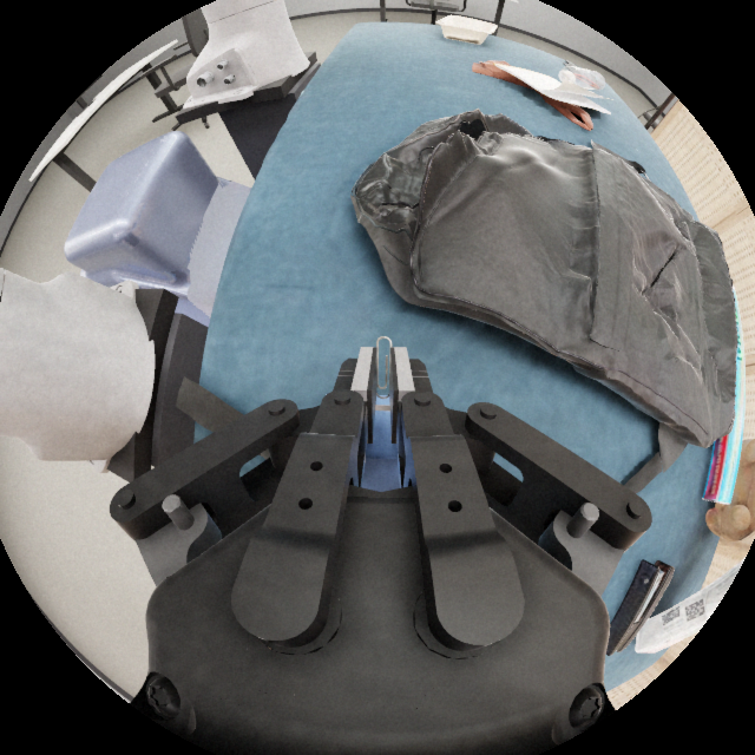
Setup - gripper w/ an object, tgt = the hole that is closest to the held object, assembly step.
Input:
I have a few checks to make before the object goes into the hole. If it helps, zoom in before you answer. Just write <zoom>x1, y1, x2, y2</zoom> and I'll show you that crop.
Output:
<zoom>310, 330, 430, 450</zoom>
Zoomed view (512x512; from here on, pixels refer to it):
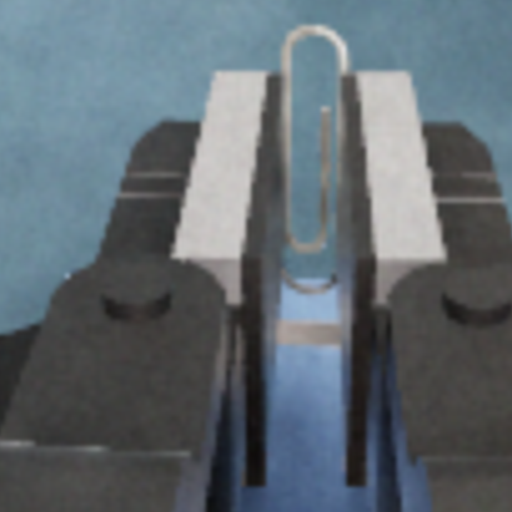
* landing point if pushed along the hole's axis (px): [305, 370]
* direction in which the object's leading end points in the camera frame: [-0.01, 0.90, 0.43]
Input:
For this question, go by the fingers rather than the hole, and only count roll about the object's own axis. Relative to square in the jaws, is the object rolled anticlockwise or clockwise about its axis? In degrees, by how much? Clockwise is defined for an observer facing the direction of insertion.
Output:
Unclear from this view: somewhere between 38 deg clockwise and 6 deg clockwise. A closer look or another angle would help.
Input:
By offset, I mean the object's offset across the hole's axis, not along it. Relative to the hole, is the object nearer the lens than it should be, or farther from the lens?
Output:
Nearer
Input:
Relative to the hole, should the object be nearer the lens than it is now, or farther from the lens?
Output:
Farther
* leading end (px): [306, 294]
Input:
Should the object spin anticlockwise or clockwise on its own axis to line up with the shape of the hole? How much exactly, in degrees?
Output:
Can't tell exactly from this view: probably between 10 deg anticlockwise and 42 deg anticlockwise. A closer look or another angle would help.
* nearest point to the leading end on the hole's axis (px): [301, 258]
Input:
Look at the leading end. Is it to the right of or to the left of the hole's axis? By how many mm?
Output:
0.7 mm right
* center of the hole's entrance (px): [300, 333]
